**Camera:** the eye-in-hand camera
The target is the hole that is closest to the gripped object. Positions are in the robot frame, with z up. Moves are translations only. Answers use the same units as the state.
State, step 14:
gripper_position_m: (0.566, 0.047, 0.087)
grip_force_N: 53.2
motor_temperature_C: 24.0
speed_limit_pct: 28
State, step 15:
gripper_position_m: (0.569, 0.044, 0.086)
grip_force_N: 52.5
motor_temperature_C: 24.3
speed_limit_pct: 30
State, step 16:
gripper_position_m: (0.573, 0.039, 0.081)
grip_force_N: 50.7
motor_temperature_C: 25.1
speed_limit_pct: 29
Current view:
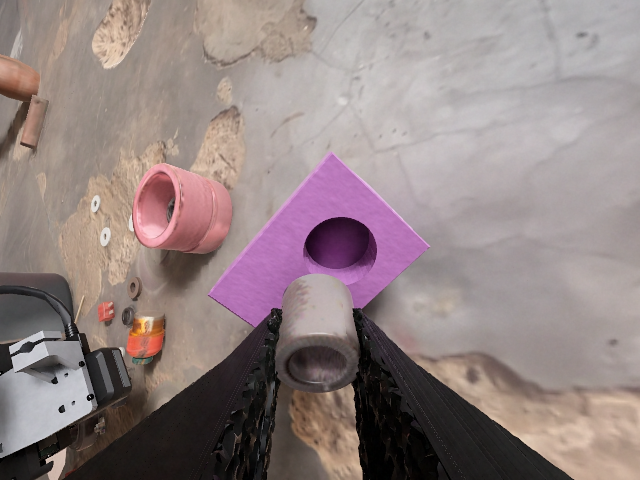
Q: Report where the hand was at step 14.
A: (0.566, 0.047, 0.087)

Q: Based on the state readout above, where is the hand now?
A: (0.573, 0.039, 0.081)
